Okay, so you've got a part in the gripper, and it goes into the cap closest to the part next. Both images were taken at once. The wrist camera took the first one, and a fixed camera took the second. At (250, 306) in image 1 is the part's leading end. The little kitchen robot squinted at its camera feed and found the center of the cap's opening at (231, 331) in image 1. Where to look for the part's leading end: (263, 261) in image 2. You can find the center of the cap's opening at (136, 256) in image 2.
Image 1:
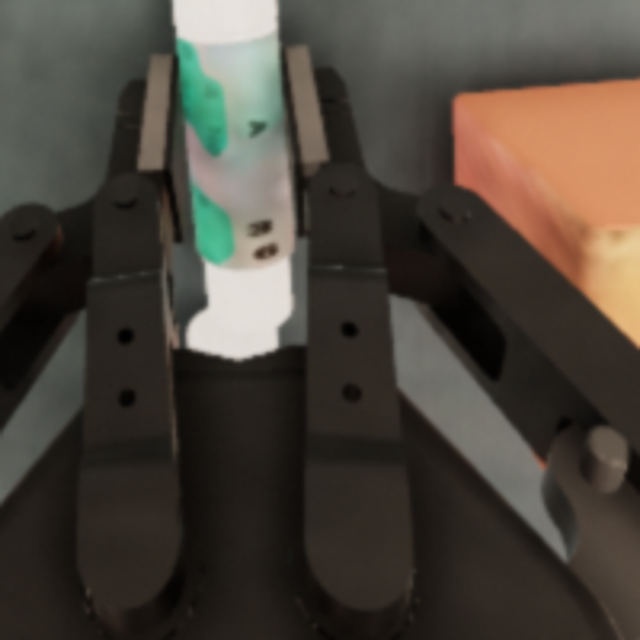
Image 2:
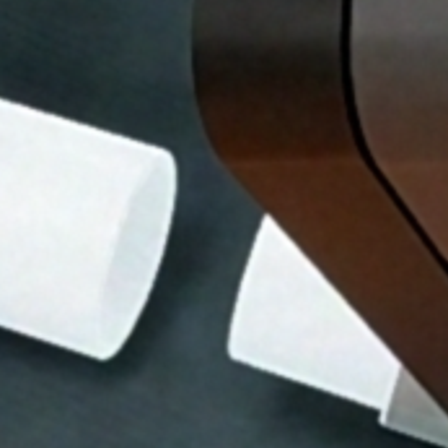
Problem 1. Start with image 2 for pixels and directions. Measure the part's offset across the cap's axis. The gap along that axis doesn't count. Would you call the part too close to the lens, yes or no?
Yes
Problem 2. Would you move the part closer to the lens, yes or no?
No
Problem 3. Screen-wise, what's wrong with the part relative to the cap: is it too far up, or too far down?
It's too far up on the screen.
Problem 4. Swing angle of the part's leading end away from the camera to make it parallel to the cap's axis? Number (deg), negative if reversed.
+2
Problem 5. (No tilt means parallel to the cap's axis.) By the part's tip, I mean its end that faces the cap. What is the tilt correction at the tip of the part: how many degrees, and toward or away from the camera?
2° away from the camera
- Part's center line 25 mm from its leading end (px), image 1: (242, 211)
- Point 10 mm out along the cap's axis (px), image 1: (229, 297)
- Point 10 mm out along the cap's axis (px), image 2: (222, 284)
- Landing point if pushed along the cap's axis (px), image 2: (120, 216)
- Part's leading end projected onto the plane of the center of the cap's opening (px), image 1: (254, 361)
